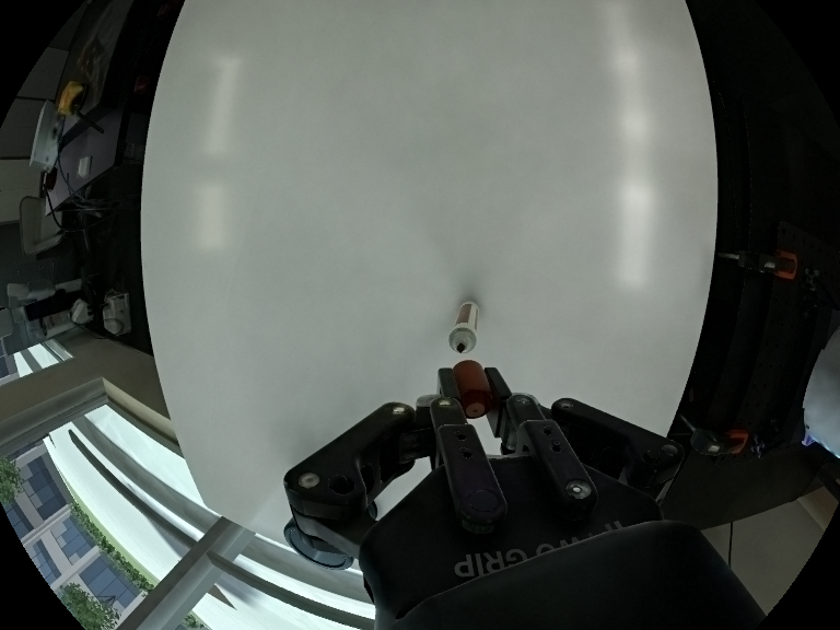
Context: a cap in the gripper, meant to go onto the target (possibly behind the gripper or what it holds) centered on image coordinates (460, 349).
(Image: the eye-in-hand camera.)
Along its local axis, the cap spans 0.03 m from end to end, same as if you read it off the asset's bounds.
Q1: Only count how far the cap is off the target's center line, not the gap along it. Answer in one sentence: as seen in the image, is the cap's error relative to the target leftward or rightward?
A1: Its error is rightward.
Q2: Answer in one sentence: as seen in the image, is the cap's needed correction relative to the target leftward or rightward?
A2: Its needed correction is leftward.
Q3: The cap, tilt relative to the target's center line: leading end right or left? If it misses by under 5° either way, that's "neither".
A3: left
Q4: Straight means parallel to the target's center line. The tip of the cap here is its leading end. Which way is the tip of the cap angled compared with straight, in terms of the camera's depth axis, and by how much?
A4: Toward the camera, 9°
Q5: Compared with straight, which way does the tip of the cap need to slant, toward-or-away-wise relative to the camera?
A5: Away from the camera
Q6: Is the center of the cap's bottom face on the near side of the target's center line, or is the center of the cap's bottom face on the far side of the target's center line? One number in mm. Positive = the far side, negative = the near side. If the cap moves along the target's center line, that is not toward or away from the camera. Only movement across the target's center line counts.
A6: 6.6
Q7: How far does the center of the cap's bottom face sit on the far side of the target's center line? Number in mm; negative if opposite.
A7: 6.6
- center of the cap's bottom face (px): (467, 373)
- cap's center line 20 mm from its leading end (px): (472, 396)
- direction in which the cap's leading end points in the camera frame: [0.00, -0.41, 0.91]
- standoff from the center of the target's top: 17.7 mm
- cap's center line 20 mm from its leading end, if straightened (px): (464, 390)
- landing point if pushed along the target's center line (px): (468, 361)
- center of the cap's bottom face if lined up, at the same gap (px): (457, 360)
